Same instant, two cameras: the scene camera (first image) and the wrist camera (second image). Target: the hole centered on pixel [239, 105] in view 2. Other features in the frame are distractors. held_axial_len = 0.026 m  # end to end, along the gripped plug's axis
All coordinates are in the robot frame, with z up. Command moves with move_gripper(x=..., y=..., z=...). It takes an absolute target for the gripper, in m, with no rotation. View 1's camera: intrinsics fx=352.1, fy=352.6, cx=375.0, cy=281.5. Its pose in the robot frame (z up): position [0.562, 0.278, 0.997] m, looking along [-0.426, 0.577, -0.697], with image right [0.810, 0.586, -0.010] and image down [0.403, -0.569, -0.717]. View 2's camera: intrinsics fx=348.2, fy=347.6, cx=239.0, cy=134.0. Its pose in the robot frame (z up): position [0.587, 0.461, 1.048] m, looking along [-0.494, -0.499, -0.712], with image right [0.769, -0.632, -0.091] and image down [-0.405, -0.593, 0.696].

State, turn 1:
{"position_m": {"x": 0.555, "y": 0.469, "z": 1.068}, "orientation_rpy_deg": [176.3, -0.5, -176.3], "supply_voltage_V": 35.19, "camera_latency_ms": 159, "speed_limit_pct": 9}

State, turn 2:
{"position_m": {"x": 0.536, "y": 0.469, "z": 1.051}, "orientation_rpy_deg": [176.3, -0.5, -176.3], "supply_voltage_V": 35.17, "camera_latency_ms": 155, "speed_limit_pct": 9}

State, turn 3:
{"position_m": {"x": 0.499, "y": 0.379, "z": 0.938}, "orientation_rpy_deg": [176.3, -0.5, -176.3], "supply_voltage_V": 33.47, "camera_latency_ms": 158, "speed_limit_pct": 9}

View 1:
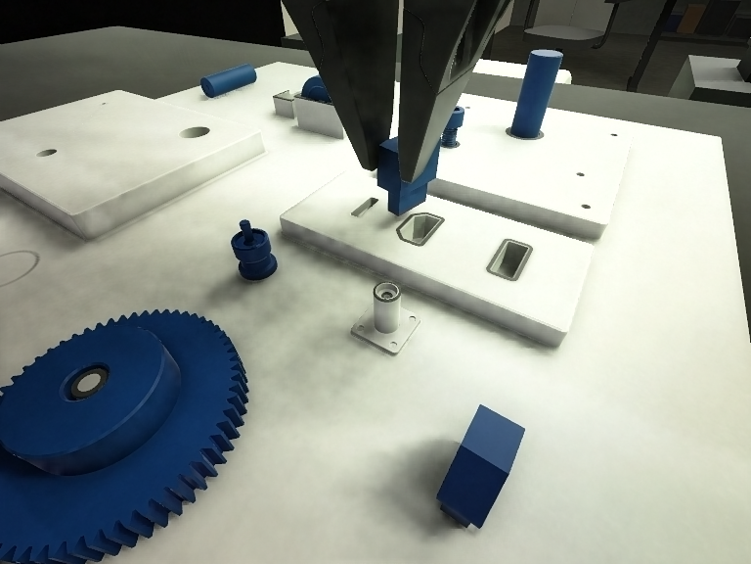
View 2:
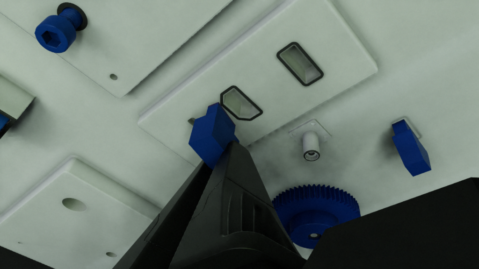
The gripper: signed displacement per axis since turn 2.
{"x": -0.037, "y": -0.090, "z": -0.113}
